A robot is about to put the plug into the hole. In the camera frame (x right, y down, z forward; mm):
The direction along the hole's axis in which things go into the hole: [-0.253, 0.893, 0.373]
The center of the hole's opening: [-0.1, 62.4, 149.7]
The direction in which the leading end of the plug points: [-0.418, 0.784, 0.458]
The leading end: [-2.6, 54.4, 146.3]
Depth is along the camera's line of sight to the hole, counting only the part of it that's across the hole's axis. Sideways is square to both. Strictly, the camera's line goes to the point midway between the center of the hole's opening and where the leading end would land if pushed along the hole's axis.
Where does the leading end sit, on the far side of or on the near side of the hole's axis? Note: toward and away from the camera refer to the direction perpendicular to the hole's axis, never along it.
Near side
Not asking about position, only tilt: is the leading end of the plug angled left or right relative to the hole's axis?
Left
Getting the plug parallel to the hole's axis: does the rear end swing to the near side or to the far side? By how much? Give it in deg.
5 degrees to the far side
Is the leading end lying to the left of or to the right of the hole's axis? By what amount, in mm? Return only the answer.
4 mm left
